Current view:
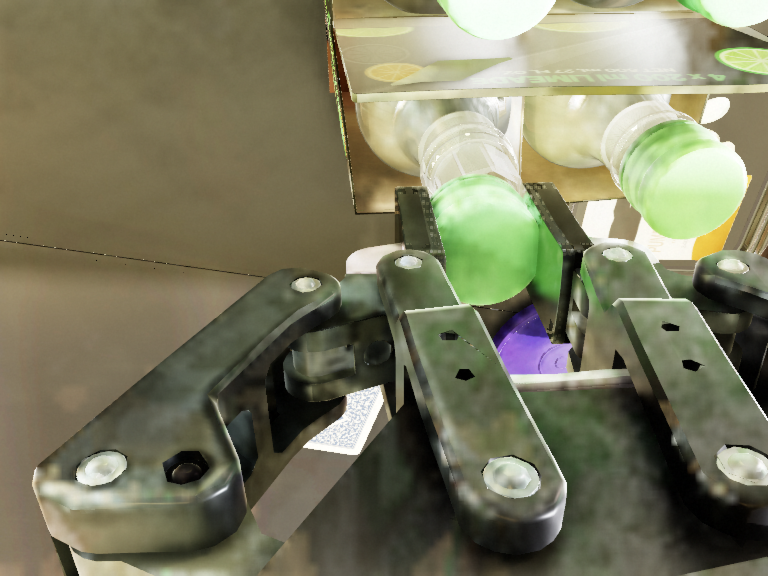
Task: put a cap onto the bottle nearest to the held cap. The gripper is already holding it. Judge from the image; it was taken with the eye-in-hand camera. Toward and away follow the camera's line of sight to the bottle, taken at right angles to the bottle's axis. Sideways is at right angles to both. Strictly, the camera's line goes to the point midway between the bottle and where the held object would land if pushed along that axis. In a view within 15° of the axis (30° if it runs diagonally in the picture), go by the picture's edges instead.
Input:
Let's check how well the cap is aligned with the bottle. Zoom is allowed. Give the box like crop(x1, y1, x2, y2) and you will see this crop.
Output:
crop(360, 110, 540, 290)
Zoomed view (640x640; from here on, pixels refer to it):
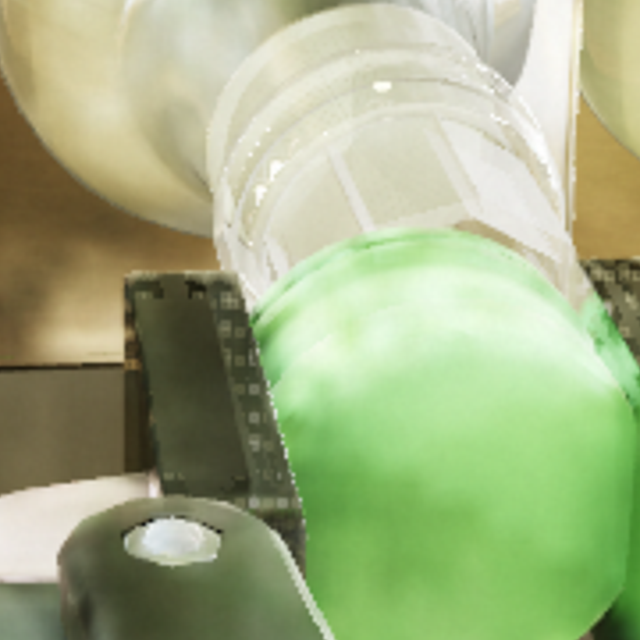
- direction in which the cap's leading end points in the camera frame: [-0.06, -0.49, 0.87]
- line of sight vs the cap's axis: 26°
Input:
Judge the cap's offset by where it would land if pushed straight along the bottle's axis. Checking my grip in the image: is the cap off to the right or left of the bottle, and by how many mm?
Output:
Left, 4.6 mm
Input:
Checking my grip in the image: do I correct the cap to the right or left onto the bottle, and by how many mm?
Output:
Right, 4.6 mm
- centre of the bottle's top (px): (447, 337)
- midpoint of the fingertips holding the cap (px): (389, 394)
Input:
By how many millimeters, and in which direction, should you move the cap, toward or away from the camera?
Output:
1.5 mm toward the camera
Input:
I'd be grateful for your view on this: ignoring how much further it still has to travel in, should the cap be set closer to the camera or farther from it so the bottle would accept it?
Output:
closer
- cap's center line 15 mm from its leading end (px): (442, 503)
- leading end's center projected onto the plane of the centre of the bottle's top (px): (392, 383)
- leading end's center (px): (401, 403)
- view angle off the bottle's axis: 32°
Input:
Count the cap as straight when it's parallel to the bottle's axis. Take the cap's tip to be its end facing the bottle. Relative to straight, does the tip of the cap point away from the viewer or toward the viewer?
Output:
away
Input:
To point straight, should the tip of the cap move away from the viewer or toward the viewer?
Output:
toward
